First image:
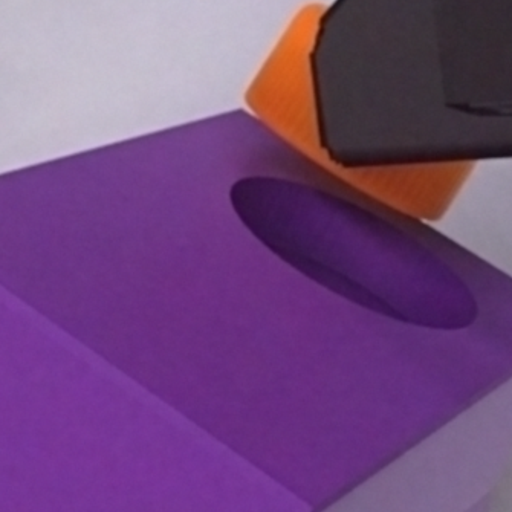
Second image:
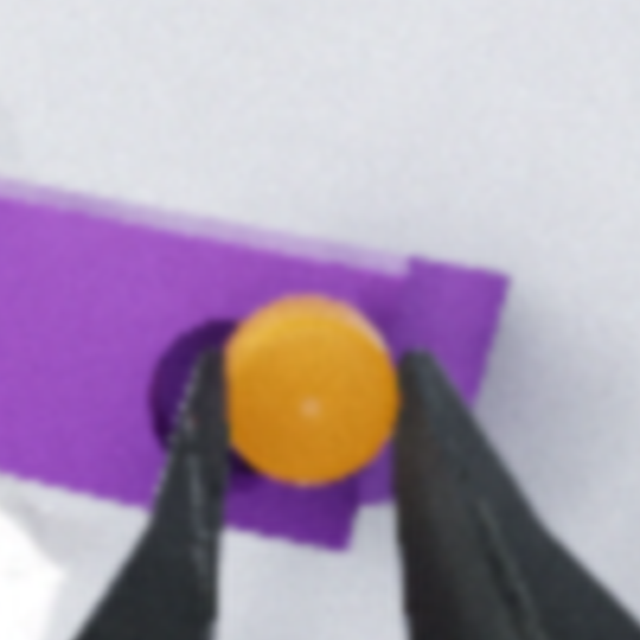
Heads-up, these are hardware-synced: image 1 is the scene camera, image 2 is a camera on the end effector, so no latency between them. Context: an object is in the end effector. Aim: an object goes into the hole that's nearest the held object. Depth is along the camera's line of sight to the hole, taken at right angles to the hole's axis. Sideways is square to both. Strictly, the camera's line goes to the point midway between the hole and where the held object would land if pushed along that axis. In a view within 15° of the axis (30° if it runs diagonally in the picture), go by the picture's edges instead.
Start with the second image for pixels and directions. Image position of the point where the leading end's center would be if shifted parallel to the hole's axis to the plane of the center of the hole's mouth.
(308, 368)
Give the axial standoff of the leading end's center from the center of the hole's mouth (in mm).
4.1
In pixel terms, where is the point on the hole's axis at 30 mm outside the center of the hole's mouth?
(193, 482)
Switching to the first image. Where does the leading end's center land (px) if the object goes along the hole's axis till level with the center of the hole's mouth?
(321, 195)
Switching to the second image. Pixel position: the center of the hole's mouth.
(237, 406)
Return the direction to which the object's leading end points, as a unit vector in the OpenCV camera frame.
[0.01, -0.12, 0.99]
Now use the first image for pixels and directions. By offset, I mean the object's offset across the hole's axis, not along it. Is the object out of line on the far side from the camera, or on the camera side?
On the far side from the camera, 9.6 mm.
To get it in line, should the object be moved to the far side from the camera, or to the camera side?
To the camera side, 9.6 mm.
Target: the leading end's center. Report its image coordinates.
(340, 157)
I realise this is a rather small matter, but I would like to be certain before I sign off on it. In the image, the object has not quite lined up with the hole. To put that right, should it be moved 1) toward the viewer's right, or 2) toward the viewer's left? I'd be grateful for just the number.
1
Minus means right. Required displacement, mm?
-4.7 mm
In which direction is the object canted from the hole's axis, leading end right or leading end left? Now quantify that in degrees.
5° left
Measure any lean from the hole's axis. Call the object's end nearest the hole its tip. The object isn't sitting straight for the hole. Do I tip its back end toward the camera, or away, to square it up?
Toward
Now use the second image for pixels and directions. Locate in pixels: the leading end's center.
(305, 376)
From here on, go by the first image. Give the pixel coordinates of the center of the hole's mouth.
(353, 249)
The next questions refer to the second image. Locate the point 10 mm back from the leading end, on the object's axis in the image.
(310, 403)
